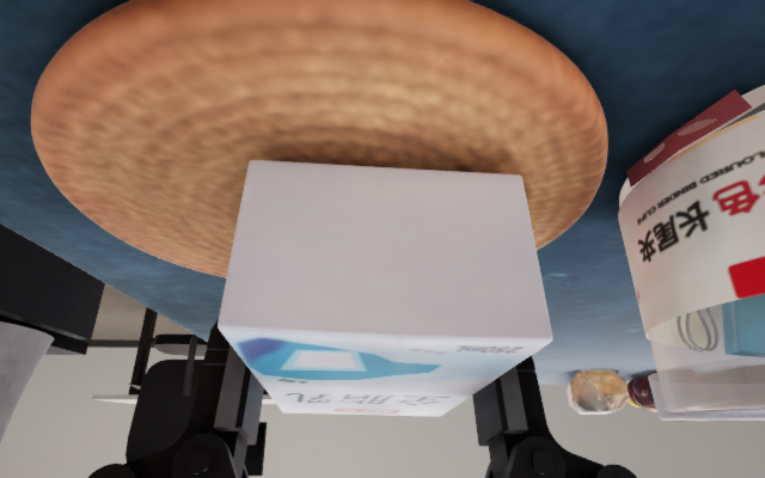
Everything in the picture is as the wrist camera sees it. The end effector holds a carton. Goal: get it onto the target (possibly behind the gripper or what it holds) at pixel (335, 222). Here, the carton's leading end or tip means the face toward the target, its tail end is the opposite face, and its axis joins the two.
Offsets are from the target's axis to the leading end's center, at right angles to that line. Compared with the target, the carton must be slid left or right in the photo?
Left
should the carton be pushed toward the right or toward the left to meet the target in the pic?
toward the left
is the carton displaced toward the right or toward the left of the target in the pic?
toward the right
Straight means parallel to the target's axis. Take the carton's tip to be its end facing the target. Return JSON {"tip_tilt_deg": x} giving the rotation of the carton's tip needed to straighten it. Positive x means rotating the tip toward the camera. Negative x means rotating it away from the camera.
{"tip_tilt_deg": 7}
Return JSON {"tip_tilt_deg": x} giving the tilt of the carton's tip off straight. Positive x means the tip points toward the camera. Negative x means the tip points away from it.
{"tip_tilt_deg": -7}
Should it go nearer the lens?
Yes
